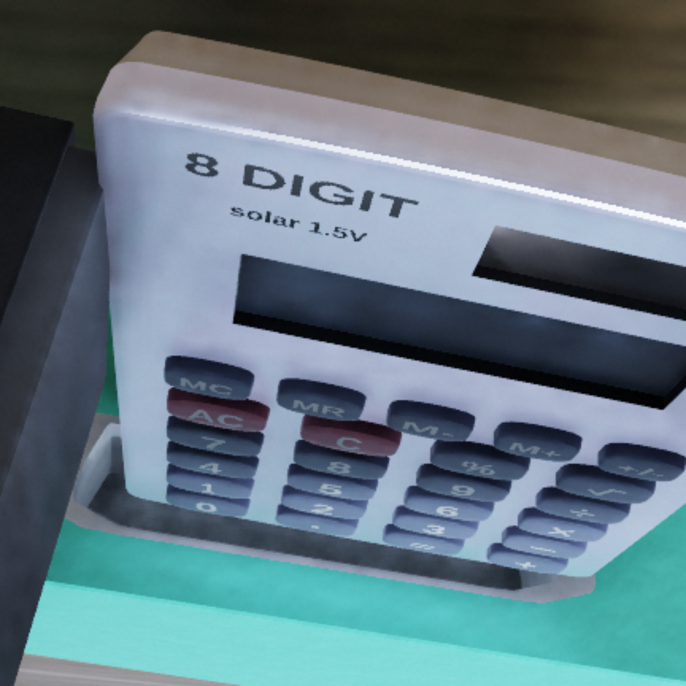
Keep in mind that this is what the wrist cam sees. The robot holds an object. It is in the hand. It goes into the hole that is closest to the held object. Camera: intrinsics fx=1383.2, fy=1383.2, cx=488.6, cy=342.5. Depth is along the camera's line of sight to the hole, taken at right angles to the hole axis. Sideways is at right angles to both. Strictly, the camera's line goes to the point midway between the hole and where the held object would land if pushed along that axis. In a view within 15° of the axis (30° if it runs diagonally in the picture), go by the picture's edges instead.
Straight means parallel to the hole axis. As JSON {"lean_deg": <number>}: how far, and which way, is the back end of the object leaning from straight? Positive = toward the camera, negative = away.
{"lean_deg": 3}

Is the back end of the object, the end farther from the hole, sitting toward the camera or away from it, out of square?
Toward the camera

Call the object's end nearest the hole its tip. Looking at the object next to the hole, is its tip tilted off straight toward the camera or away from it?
Its tip is tilted off away from the camera.

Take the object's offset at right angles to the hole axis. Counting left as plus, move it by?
4.3 mm
